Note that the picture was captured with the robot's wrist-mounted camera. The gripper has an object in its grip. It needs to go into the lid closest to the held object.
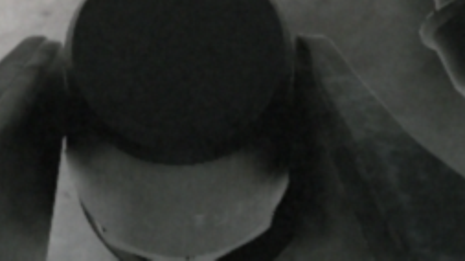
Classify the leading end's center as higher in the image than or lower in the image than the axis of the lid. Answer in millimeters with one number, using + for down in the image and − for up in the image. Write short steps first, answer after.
Leading end at (180, 157), lid at (192, 156)
Gap along the axis ≈ 6.8 mm
Pushed straight in, it lands at (188, 156)
Its miss has a component of 0.0 px up in the image
Scale that way ≈ 7.06 px/mm
Offset = 0.0 / 7.06 = 0.0 mm
Answer: 0.0
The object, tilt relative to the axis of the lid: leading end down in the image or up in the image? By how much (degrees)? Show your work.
Leading end at (180, 157)
30 mm back along its center line: (178, 79)
If it were straight, that would be at (134, 159)
The difference has a component of 80.6 px up in the image
At about 8.78 px/mm, that's 80.6 / 8.78 = 9.2 mm
Its tail end leans asin(9.2 / 30) = 18° that way, so its leading end points down in the image
Answer: 18 degrees down
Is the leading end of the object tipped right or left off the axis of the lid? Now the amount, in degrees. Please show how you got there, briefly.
Leading end at (180, 157)
30 mm back along its center line: (178, 79)
If it were straight, that would be at (134, 159)
The difference has a component of 41.2 px right
At about 8.4 px/mm, that's 41.2 / 8.4 = 4.9 mm
Its tail end leans asin(4.9 / 30) = 9° that way, so its leading end points left
Answer: 9 degrees left
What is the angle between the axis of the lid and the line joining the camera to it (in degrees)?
10
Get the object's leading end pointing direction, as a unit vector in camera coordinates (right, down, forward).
[0.03, 0.53, 0.85]
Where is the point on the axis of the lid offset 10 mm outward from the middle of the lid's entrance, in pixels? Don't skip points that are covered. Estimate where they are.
(180, 157)
